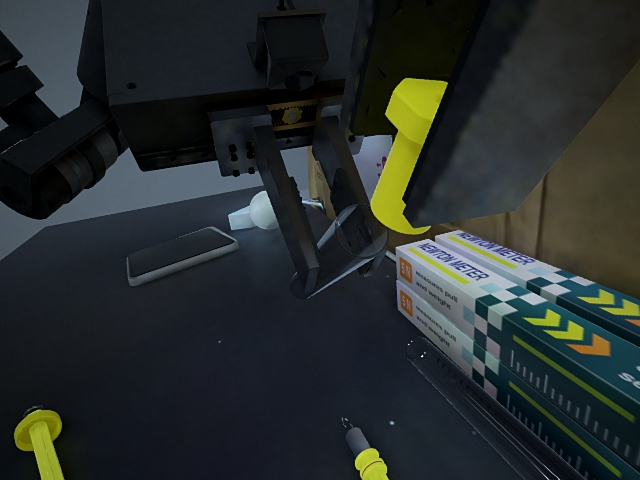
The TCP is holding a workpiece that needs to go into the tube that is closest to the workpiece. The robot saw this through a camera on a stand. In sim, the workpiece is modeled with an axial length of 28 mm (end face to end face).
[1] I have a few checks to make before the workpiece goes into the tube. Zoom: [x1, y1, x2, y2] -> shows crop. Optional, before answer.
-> [300, 130, 470, 300]
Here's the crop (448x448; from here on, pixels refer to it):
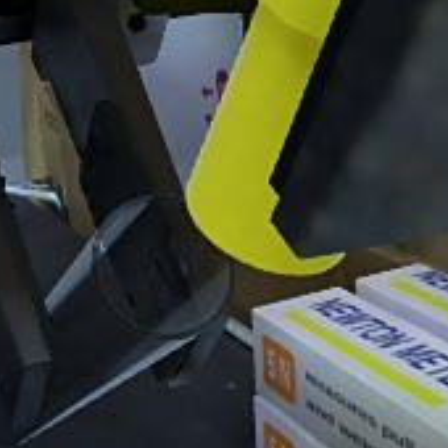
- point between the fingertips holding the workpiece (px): (321, 82)
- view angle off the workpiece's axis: 55.3°
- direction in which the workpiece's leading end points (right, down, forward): [-0.21, 0.69, 0.69]
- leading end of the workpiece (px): (265, 218)
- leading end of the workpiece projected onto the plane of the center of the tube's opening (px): (174, 291)
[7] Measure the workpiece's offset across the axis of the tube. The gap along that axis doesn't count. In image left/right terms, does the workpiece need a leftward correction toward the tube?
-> Yes
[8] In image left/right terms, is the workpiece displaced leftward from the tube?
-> No
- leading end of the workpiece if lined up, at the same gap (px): (253, 185)
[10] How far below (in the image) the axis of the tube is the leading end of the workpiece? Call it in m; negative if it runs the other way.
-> 0.003
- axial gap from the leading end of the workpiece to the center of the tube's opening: 0.028 m
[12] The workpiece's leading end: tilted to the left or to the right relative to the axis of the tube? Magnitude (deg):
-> 3.3° left
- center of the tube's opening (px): (165, 265)
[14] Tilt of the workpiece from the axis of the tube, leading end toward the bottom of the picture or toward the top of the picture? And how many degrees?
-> 30.0° down
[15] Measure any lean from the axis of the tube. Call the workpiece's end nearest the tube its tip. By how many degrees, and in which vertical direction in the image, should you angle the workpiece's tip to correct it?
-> 30.0° up
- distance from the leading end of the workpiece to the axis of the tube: 0.003 m
